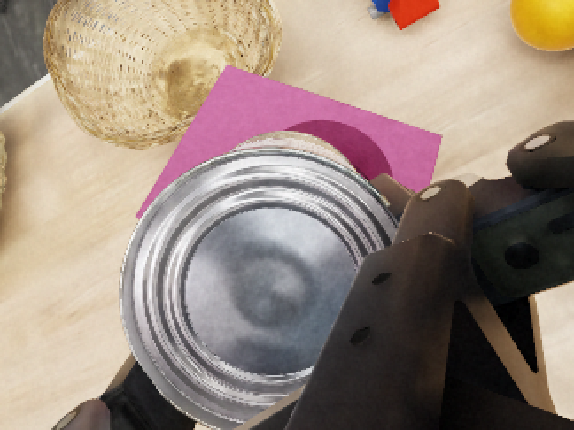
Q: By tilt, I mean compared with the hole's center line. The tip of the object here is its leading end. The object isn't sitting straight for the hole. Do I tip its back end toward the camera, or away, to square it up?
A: Away
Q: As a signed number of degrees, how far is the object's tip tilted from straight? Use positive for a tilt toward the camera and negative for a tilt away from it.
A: -32.9°
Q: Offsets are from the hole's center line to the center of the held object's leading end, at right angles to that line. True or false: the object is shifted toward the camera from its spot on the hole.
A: True
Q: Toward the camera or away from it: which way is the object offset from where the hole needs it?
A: Toward
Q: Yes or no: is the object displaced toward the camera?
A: Yes
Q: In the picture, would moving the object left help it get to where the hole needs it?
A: No
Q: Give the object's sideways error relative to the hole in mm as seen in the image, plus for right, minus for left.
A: -15.8 mm
